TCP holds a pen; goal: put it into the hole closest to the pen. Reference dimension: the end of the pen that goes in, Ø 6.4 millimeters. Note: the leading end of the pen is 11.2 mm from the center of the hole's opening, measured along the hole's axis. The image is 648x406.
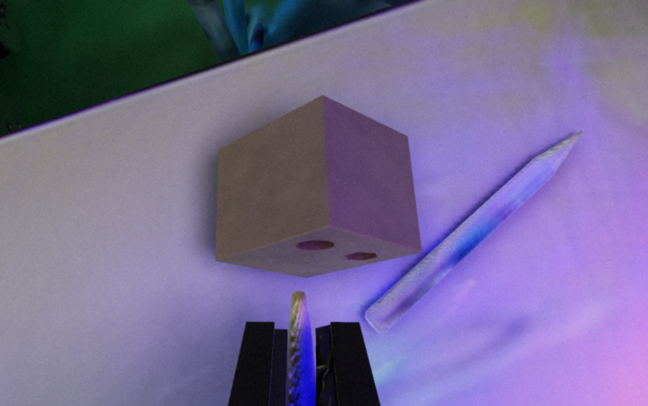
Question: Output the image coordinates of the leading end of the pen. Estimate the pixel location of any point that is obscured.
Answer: (298, 290)
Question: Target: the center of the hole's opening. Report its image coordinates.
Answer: (315, 245)
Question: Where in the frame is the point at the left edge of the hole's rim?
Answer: (295, 245)
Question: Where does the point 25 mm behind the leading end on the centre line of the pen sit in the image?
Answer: (301, 398)
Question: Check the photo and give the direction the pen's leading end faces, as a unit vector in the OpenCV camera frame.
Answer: [-0.01, -0.93, 0.38]
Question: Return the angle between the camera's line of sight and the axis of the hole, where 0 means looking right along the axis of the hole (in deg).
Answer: 75°
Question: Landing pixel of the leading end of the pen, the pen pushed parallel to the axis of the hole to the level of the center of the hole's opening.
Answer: (297, 247)
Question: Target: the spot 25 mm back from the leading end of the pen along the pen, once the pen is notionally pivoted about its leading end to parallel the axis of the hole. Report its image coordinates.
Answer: (302, 398)
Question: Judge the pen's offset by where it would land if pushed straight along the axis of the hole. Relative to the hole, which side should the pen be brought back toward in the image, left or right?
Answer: Right
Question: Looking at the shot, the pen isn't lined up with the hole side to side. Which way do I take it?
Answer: Right
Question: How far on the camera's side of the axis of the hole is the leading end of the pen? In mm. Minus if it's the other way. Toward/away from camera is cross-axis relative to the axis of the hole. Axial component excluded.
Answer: -2
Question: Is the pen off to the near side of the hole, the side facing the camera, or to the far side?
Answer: far
